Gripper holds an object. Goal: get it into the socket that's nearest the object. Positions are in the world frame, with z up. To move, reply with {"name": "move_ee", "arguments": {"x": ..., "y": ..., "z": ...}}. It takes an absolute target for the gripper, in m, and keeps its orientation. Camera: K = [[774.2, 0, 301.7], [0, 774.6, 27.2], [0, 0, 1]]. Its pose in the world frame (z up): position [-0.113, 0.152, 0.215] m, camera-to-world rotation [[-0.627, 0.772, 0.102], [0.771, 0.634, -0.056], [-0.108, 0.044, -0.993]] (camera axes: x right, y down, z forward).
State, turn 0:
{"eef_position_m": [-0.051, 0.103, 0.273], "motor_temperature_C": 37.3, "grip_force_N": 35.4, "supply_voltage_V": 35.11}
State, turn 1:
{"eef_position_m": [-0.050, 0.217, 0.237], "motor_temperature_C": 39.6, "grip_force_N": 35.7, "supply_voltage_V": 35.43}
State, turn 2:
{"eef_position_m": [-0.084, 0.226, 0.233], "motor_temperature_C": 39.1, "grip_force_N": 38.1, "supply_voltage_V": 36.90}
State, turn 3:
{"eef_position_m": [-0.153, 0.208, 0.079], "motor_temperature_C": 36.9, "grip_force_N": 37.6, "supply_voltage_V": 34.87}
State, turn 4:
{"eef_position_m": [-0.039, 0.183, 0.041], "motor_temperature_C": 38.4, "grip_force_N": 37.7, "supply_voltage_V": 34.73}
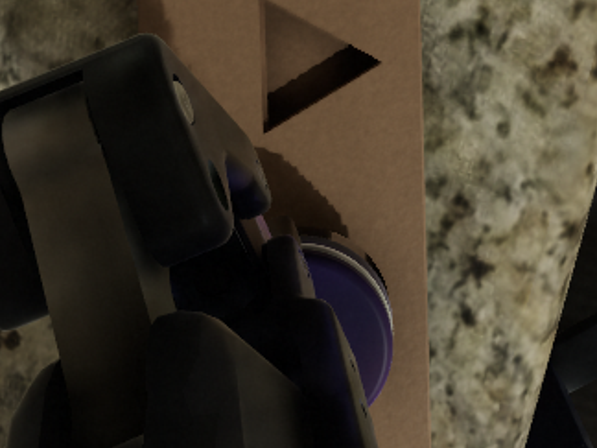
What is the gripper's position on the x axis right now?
-0.039 m
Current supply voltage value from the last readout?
34.73 V
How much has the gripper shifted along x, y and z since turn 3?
[0.114, -0.025, -0.038]
